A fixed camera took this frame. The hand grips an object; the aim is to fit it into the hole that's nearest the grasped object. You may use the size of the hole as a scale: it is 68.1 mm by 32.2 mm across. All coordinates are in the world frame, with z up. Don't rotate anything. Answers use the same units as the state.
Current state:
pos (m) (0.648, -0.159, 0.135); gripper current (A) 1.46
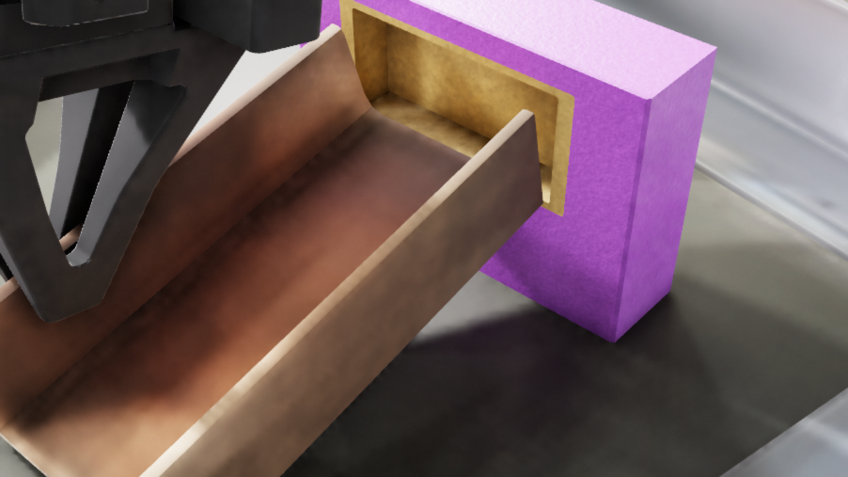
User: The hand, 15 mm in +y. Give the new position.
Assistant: (0.648, -0.144, 0.135)
